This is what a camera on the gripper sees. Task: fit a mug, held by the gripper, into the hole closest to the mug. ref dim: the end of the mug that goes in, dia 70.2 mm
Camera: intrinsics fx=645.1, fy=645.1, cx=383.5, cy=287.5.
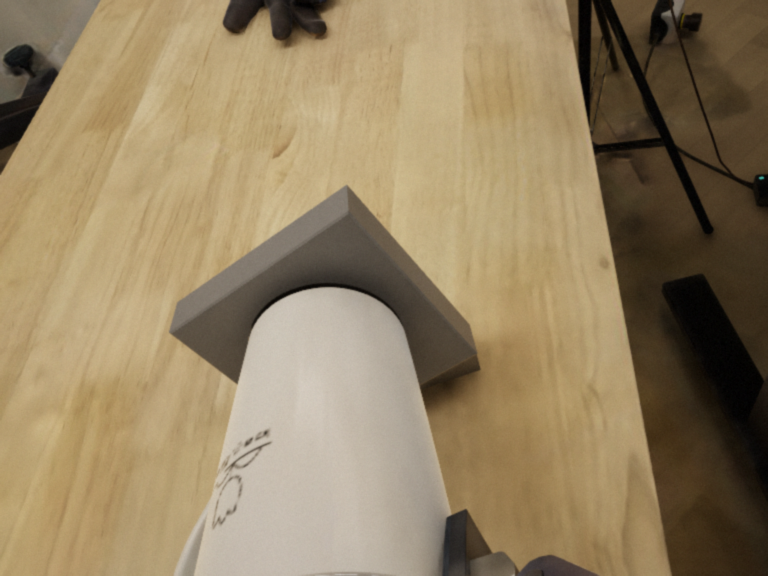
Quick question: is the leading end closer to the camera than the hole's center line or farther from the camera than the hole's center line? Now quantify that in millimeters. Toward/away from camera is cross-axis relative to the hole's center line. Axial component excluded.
Closer, 7.9 mm
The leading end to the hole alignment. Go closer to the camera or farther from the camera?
Farther
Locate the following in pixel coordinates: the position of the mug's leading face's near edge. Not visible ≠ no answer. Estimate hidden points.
(327, 285)
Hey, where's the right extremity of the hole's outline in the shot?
(405, 343)
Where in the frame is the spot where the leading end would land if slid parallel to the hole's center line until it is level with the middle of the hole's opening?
(328, 332)
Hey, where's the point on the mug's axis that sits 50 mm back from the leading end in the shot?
(329, 435)
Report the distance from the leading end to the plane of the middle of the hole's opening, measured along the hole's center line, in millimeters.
8.4 mm
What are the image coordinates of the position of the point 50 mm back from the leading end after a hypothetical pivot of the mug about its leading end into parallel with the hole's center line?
(329, 435)
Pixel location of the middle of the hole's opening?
(327, 345)
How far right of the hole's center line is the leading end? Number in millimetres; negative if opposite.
0.4
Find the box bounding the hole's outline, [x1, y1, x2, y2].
[248, 283, 405, 398]
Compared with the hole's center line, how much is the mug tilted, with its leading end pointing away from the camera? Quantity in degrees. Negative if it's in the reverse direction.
-0.3
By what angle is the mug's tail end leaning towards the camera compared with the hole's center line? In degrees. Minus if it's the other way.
-0.3
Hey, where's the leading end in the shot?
(328, 344)
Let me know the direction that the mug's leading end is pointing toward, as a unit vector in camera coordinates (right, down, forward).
[-0.08, -0.61, 0.79]
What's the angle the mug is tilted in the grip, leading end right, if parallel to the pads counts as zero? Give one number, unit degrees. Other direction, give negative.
3.0
